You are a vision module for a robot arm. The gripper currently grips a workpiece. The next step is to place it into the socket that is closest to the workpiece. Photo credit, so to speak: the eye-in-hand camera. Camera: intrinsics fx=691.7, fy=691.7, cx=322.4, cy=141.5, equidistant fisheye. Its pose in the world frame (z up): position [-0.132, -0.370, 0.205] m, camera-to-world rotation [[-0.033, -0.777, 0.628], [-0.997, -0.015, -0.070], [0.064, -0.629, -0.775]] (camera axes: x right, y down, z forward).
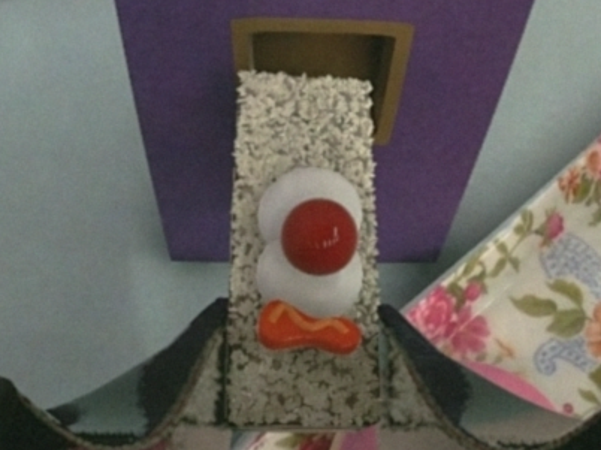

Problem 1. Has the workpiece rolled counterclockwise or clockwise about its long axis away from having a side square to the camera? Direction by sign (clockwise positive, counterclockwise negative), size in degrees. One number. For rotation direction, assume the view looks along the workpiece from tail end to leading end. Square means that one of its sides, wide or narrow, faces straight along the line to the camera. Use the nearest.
6

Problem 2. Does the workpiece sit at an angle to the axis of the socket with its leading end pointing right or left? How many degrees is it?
1 deg right

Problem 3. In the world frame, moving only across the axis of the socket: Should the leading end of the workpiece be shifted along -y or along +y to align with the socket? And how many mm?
5 mm -y

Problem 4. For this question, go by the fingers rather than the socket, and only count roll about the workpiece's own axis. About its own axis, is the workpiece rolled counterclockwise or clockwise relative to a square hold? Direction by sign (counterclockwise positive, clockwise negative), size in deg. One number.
-6

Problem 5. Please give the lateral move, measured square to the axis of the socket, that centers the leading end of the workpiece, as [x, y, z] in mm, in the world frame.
[0.0, -4.9, 0.2]

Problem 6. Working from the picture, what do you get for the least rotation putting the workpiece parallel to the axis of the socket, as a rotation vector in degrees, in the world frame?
[0, 12, 0]

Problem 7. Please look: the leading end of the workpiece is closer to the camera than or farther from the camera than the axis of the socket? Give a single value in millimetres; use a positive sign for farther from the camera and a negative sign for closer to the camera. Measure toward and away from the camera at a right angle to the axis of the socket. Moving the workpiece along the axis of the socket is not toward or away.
0

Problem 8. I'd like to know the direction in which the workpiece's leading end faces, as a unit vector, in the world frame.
[0.98, 0.00, 0.21]

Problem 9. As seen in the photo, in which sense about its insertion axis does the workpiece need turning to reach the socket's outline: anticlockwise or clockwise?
anticlockwise

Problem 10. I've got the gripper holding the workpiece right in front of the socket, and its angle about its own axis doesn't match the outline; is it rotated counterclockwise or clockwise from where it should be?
It's rotated 4° clockwise from where it should be.

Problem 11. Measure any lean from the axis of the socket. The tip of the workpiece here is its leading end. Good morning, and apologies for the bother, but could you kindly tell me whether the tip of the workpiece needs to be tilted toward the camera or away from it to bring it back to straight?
Away

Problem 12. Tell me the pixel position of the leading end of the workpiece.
(297, 106)

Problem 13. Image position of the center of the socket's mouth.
(318, 87)

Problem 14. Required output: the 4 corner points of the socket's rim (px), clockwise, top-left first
(248, 30), (396, 34), (377, 135), (250, 133)

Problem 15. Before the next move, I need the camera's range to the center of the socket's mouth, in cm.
16.4 cm

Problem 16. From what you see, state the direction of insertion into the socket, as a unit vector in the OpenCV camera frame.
[-0.03, -0.78, 0.63]

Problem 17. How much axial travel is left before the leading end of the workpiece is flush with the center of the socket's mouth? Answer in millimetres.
6 mm

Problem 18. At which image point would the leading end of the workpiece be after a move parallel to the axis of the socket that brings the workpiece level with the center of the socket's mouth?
(297, 87)

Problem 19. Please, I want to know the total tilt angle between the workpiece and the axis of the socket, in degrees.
12
